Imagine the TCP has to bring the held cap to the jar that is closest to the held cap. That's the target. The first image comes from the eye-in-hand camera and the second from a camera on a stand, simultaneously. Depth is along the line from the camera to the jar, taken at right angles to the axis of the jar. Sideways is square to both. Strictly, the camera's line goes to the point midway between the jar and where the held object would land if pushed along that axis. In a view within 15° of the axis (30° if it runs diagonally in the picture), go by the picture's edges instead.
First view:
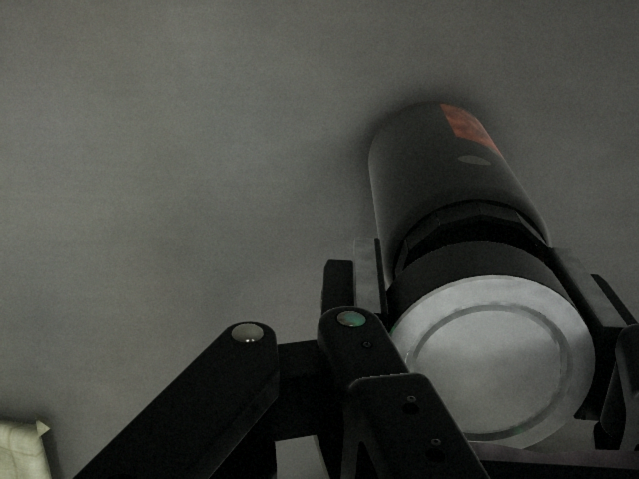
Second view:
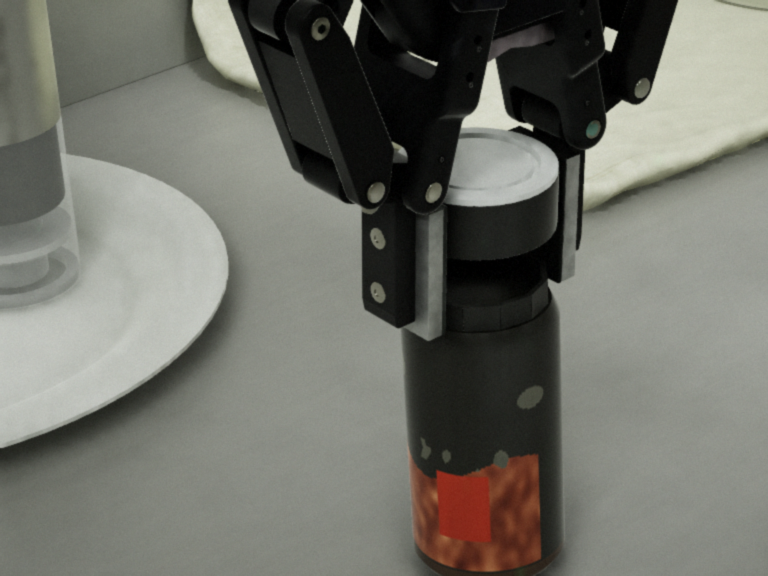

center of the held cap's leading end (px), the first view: [471, 328]
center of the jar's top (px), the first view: [475, 284]
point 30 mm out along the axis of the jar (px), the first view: [506, 366]
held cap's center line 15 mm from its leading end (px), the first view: [485, 369]
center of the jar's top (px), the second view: [478, 274]
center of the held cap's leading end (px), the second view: [475, 221]
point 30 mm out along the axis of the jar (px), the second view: [473, 166]
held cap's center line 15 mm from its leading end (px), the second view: [476, 168]
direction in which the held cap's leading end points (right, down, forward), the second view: [0.01, 0.87, 0.49]
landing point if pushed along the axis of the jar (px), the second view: [477, 266]
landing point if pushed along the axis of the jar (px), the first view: [461, 296]
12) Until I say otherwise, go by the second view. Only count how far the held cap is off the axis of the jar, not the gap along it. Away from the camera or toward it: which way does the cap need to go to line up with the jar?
toward
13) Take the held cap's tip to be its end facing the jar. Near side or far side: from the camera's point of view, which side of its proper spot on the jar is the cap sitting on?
Far side
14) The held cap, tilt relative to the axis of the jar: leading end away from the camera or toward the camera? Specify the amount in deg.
away, 2°
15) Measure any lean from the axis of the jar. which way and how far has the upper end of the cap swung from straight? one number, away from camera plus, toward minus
-2°
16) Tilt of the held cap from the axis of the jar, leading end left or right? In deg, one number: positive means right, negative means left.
-3
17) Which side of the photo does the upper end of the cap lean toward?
The right.
